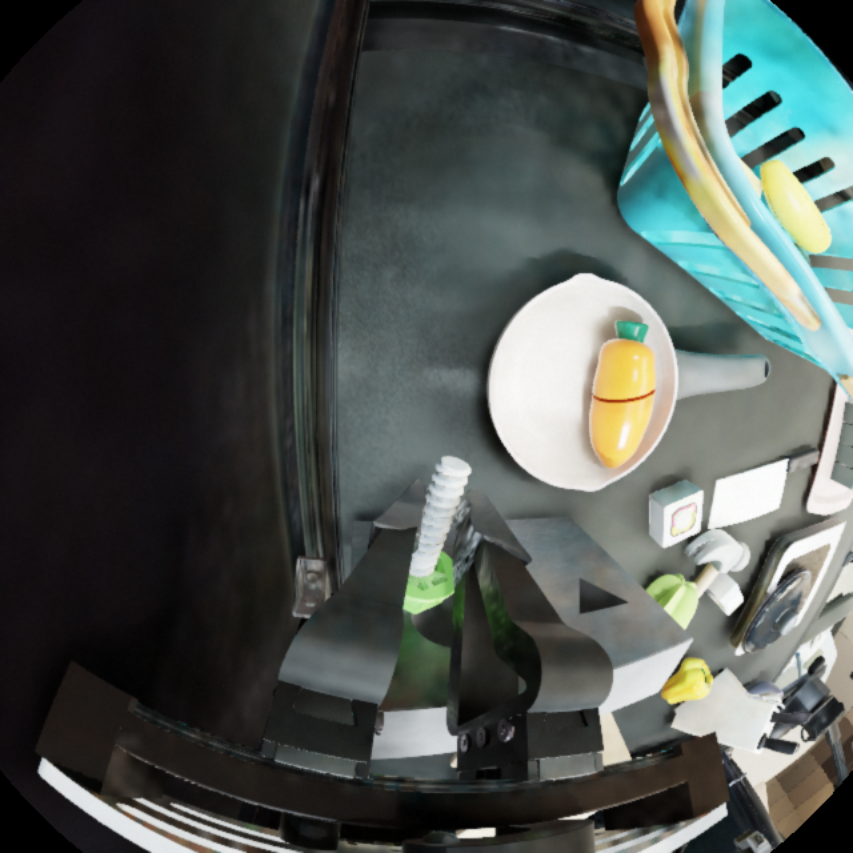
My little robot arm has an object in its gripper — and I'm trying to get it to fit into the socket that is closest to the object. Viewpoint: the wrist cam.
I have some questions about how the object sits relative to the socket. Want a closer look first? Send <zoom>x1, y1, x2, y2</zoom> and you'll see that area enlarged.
<zoom>230, 330, 580, 680</zoom>
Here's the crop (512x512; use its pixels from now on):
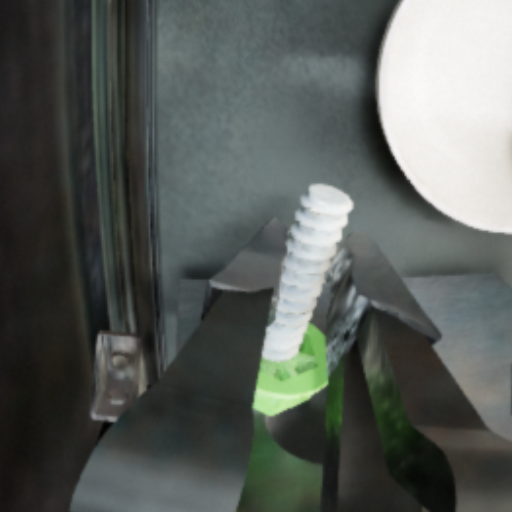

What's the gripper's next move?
Swing the object's rear end 10.1° left and 5.4° farther from the camera, pivoting on its leading end. Move the object 19.1 mm right and 1.2 mm closer to the camera. Then guide it straight in.

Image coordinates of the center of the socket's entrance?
[327, 420]

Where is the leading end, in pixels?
[263, 379]

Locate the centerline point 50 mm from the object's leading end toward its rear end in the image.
[316, 230]

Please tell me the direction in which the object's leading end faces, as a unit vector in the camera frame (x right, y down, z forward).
[-0.26, 0.90, 0.35]

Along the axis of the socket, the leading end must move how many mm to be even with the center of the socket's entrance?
11.3 mm

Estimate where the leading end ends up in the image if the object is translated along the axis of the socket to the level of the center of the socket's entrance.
[260, 408]
